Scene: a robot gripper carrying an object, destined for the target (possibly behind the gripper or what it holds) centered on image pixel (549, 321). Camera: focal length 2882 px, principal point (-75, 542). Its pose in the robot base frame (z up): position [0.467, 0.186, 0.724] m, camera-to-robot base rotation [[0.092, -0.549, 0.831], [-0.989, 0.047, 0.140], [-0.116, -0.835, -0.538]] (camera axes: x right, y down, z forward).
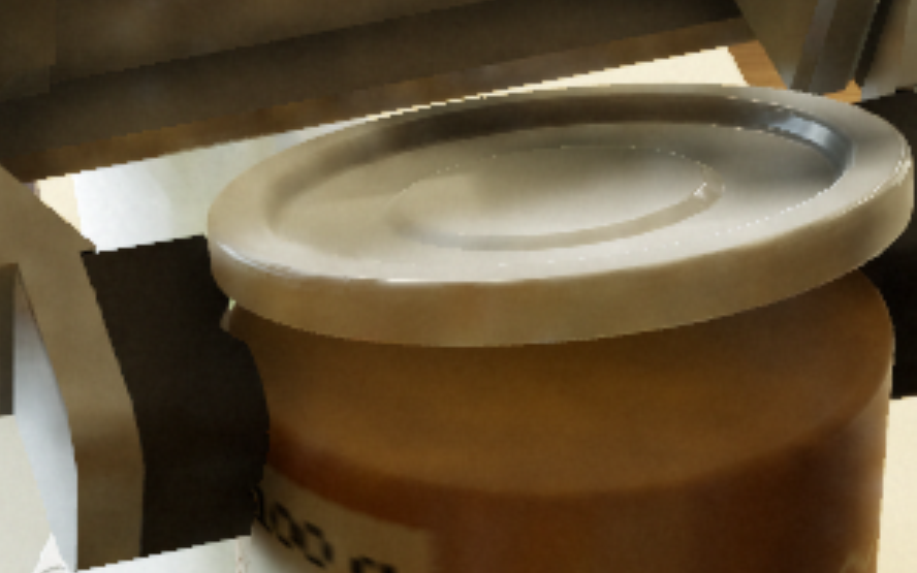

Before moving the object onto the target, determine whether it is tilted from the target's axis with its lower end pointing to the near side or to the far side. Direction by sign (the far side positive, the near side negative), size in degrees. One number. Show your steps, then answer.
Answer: Lower end at (552, 232)
10 mm back along its center line: (542, 97)
If it were straight, that would be at (553, 105)
The difference has a component of 10.7 px to the far side
At about 6.05 px/mm, that's 10.7 / 6.05 = 1.8 mm
Its rear end leans asin(1.8 / 10) = 10° that way, so its lower end points to the near side
Answer: -10
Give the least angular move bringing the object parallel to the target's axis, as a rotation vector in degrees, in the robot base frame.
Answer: [3, -11, 0]
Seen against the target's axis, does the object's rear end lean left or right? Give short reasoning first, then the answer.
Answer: Lower end at (552, 232)
10 mm back along its center line: (542, 97)
If it were straight, that would be at (553, 105)
The difference has a component of 10.3 px left
At about 14.53 px/mm, that's 10.3 / 14.53 = 0.7 mm
Its rear end leans asin(0.7 / 10) = 4° that way, so its lower end points right
Answer: Left
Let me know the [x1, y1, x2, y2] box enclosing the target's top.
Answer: [220, 176, 890, 495]
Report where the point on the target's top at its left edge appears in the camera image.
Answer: (219, 326)
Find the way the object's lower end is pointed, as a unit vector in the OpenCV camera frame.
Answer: [0.15, 0.92, 0.37]
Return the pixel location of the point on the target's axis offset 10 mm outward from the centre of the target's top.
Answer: (549, 199)
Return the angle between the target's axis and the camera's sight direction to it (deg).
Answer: 61
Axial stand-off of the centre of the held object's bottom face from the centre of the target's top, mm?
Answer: 7.4 mm
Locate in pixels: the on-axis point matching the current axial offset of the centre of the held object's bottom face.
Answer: (549, 232)
